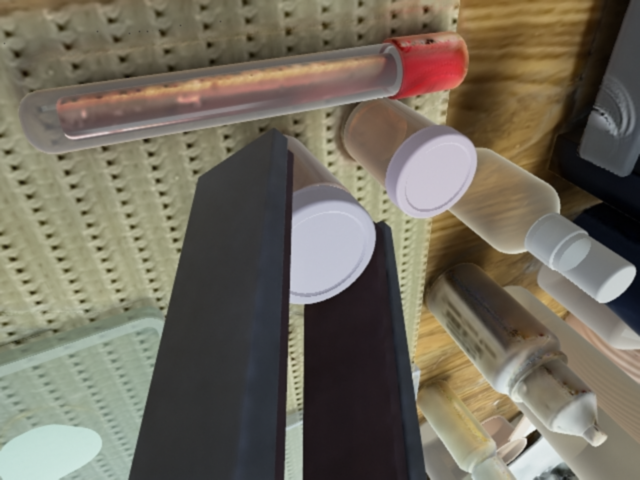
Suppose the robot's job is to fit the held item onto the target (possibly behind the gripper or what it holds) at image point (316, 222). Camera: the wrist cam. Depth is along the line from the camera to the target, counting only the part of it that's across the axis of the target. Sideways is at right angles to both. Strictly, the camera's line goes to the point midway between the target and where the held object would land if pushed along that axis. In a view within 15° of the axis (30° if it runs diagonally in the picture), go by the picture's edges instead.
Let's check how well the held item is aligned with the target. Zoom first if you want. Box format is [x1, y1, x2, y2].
[160, 70, 440, 350]
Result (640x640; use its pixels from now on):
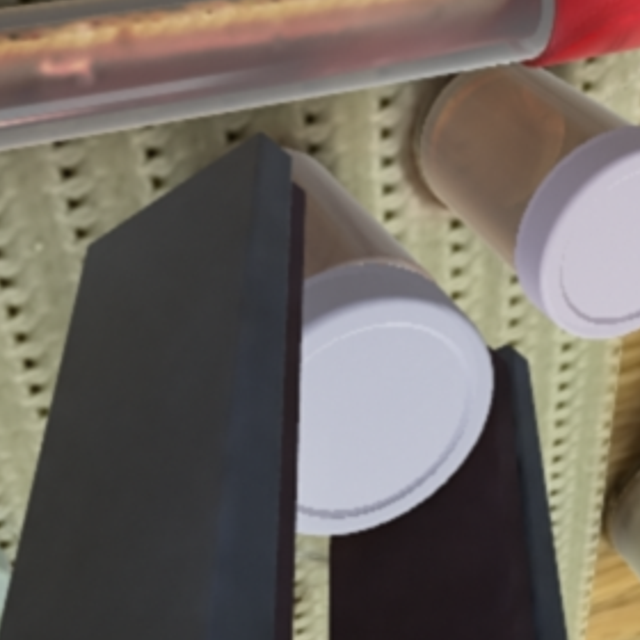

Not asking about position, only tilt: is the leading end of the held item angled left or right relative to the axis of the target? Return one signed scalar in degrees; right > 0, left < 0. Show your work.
Leading end at (341, 388)
10 mm back along its center line: (392, 457)
If it were straight, that would be at (391, 458)
The difference has a component of 1.2 px right
At about 12.91 px/mm, that's 1.2 / 12.91 = 0.1 mm
Its rear end leans asin(0.1 / 10) = 1° that way, so its leading end points left
So: -1

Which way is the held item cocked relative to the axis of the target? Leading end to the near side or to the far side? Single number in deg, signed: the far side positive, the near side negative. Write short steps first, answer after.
If it were straight, the held item would be seen about 42° from end-on
It's seen about 42° from end-on
Its rear end leans 42 - 42 = 0°
So: 0

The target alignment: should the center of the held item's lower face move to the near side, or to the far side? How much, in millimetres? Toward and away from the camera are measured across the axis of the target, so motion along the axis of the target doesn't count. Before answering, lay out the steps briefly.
Leading end at (341, 388), target at (357, 348)
Gap along the axis ≈ 16.9 mm
Pushed straight on, it lands at (274, 292)
Its miss has a component of 94.3 px to the near side
Scale that way ≈ 7.91 px/mm
Offset = 94.3 / 7.91 = 11.9 mm
So: Far side, 11.9 mm

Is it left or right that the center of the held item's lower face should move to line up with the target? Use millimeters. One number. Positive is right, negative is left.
3.4
